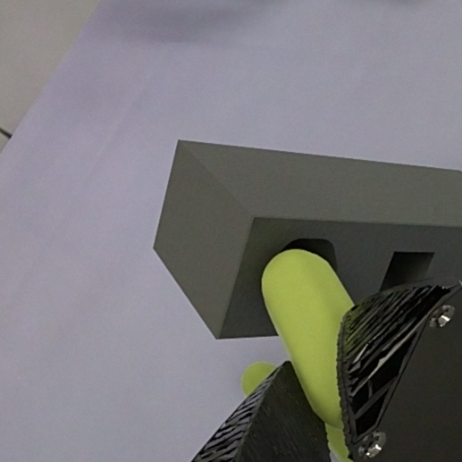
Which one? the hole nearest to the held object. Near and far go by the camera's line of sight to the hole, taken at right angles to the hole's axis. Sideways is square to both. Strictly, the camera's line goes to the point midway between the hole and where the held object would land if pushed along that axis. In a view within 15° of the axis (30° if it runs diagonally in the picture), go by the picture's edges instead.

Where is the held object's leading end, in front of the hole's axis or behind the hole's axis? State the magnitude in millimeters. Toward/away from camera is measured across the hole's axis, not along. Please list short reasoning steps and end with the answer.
Leading end at [288, 268], hole at [300, 275]
Gap along the axis ≈ 3.1 mm
Pushed straight in, it lands at [283, 262]
Its miss has a component of 21.4 px toward the viewer
Scale that way ≈ 2.56 px/mm
Offset = 21.4 / 2.56 = 8.4 mm
=> In front, 8.4 mm

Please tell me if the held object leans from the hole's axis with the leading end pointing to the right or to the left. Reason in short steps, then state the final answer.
Leading end at [288, 268]
30 mm back along its center line: [327, 343]
If it were straight, that would be at [347, 330]
The difference has a component of 23.2 px to the left
At about 4.12 px/mm, that's 23.2 / 4.12 = 5.6 mm
Its back end leans asin(5.6 / 30) = 11° that way, so its leading end points to the right
=> Right

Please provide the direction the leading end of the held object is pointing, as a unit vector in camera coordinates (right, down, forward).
[-0.29, -0.58, 0.76]

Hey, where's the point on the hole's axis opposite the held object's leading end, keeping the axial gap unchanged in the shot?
[305, 281]
